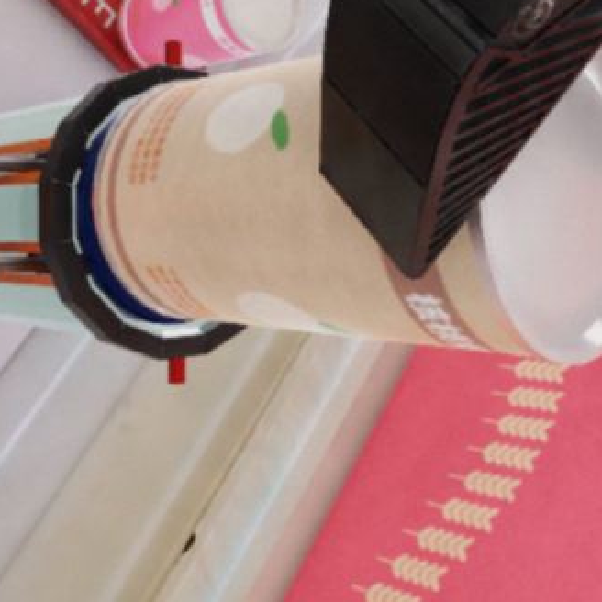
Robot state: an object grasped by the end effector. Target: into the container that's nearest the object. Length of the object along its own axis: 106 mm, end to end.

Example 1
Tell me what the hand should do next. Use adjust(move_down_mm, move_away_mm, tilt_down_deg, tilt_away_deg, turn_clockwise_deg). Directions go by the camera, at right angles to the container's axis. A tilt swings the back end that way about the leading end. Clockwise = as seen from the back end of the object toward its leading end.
adjust(3.0, 3.2, 0, -1, 0)
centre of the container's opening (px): (183, 211)
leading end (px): (195, 199)
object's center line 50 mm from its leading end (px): (339, 194)
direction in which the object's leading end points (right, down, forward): [-0.70, 0.01, 0.72]
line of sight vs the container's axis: 37°
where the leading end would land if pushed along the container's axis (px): (173, 201)
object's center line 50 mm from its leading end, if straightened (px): (337, 193)
